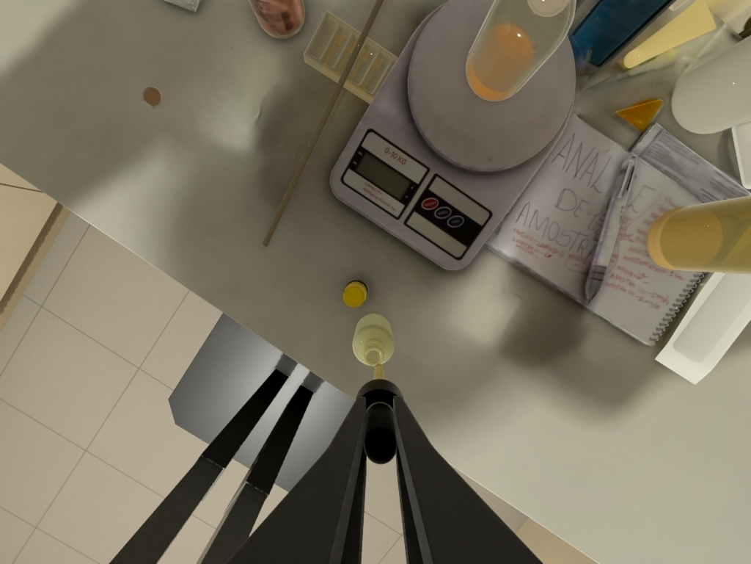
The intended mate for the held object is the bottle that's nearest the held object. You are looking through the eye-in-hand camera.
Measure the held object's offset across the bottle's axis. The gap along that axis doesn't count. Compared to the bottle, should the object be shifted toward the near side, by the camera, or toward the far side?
Toward the far side, 4.2 mm.
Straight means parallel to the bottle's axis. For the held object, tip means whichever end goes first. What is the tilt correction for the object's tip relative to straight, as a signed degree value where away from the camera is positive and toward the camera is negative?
-9°
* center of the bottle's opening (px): [373, 356]
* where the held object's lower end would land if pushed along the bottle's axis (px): [378, 351]
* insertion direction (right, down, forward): [-0.01, -0.10, 0.99]
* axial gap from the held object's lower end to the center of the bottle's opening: 28.5 mm
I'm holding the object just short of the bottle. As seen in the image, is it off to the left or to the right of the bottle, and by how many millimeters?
To the right, 3.9 mm
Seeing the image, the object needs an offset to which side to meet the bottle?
The left
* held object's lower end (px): [378, 366]
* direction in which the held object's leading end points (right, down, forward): [0.01, 0.05, 1.00]
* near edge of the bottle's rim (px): [373, 350]
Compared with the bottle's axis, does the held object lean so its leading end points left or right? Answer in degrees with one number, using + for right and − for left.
1
